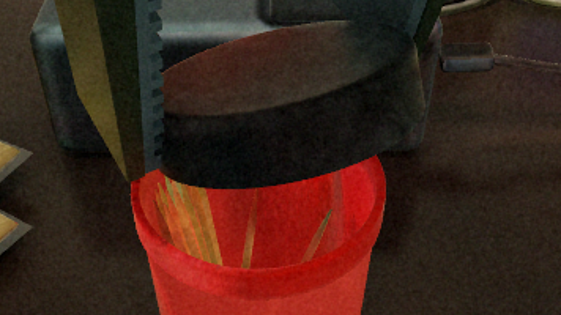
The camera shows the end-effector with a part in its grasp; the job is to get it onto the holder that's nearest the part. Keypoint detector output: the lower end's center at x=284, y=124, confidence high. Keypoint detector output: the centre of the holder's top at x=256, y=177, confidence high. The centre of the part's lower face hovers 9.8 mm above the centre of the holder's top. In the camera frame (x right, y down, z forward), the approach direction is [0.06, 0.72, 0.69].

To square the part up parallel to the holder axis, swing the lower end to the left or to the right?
Left
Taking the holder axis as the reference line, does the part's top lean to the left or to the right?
Left
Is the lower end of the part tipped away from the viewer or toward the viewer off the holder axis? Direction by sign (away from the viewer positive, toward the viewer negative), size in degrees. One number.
-17
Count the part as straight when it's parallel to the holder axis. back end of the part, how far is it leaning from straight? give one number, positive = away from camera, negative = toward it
+17°
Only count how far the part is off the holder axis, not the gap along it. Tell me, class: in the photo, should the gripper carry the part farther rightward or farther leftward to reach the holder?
It should carry it farther leftward.
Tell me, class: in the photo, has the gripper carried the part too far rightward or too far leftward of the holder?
It has carried it too far rightward.
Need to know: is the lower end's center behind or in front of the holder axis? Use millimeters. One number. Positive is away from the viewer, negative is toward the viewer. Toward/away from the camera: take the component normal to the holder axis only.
4
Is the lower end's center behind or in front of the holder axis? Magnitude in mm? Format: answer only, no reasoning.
Behind, 4 mm
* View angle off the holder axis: 47°
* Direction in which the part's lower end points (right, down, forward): [0.24, 0.88, 0.42]
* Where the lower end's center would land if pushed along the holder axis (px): x=284, y=162
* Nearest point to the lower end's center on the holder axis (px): x=255, y=139
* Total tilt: 21°
